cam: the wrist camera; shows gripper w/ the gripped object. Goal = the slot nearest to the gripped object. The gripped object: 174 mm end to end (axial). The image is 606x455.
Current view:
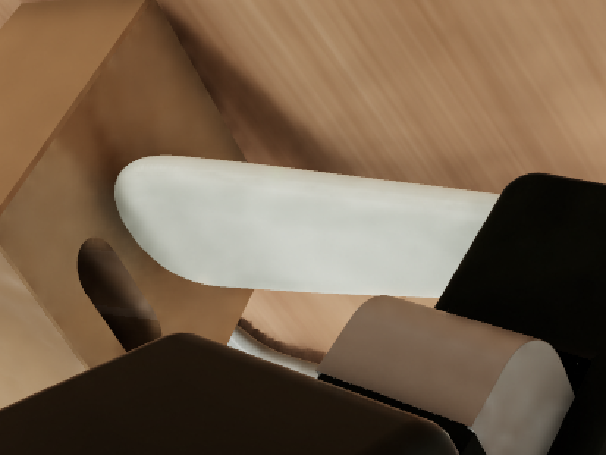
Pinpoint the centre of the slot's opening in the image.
(121, 303)

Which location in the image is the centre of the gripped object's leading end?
(128, 216)

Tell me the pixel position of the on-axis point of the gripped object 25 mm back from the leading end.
(268, 229)

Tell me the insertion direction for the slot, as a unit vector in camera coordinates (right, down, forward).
[-0.81, 0.09, 0.58]

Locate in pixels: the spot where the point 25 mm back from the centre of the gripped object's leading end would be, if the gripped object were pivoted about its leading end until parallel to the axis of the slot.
(271, 224)

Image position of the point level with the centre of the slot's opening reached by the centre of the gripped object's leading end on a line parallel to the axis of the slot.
(127, 216)

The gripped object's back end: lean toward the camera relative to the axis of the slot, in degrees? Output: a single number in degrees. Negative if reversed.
1

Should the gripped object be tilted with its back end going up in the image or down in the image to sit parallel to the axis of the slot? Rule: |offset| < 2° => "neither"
neither
